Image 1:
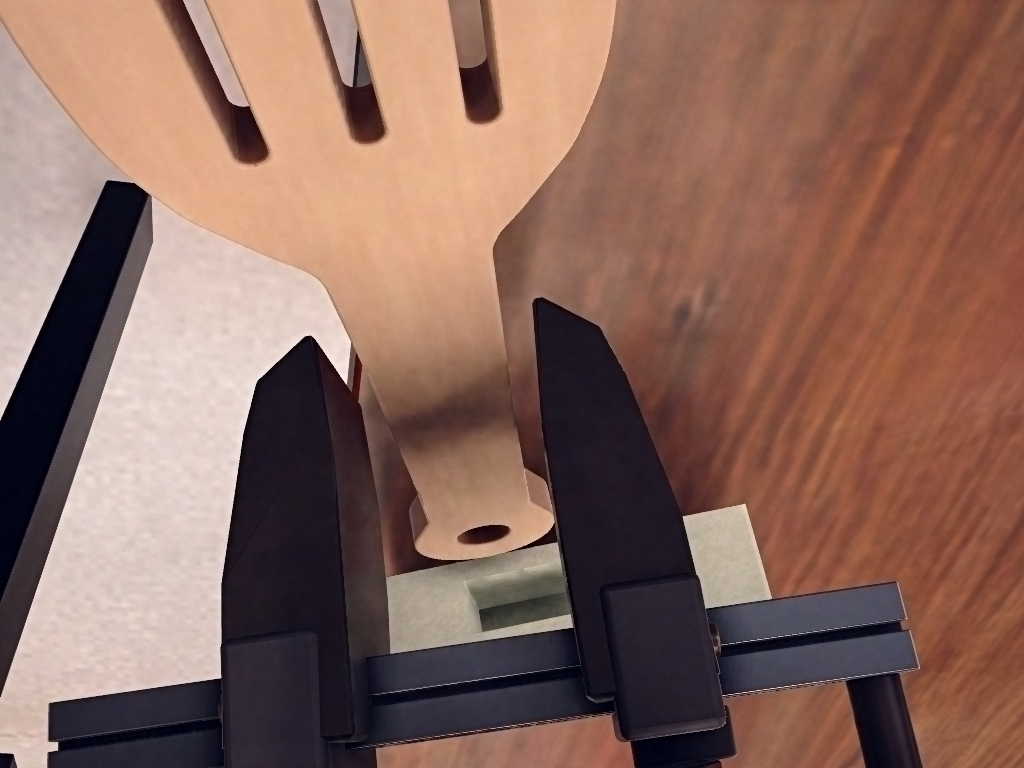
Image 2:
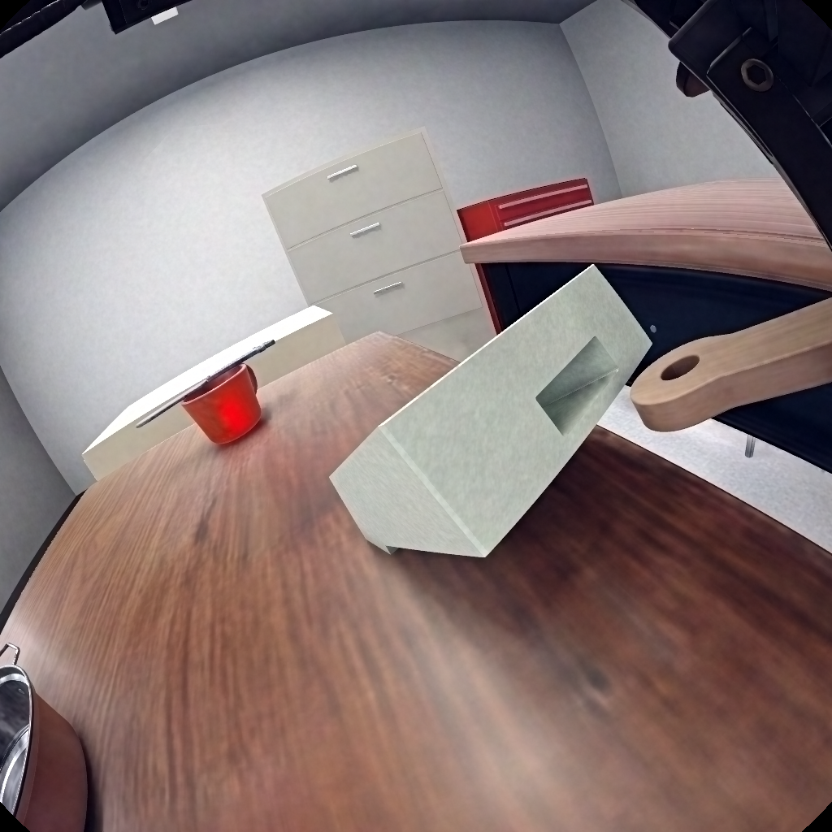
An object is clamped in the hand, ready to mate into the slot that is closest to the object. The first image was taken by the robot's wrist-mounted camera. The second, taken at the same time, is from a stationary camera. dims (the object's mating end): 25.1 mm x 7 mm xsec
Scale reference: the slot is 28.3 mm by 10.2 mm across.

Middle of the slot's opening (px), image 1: (539, 592)
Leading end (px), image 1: (488, 538)
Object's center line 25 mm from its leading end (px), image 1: (474, 492)
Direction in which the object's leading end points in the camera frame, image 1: [0.07, 0.45, 0.89]
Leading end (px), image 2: (640, 395)
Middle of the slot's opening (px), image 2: (582, 381)
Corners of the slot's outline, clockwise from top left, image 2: (595, 335), (619, 368), (564, 438), (534, 398)
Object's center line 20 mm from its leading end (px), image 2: (716, 372)
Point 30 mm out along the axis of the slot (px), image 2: (692, 322)
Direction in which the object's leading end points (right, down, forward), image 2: [-0.40, 0.18, 0.90]
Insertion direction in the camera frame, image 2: [-0.33, 0.27, 0.90]
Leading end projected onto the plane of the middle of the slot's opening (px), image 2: (622, 402)
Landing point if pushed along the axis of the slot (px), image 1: (490, 544)
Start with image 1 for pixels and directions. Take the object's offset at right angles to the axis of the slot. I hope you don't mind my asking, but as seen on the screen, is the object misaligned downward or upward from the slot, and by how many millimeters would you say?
Upward, 9.3 mm
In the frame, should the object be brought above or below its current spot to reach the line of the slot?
Below
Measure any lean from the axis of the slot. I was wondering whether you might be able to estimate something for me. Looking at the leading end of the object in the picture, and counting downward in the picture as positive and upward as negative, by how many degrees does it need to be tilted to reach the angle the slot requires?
-6°
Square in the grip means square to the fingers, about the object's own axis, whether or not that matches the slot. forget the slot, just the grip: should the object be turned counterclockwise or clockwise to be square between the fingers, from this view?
clockwise
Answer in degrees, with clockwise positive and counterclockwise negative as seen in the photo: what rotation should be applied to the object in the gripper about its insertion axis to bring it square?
+4°
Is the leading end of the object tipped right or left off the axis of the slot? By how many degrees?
1° right
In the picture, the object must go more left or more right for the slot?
More right
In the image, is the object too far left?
Yes
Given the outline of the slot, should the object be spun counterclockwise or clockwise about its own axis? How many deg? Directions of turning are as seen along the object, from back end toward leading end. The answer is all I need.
0°
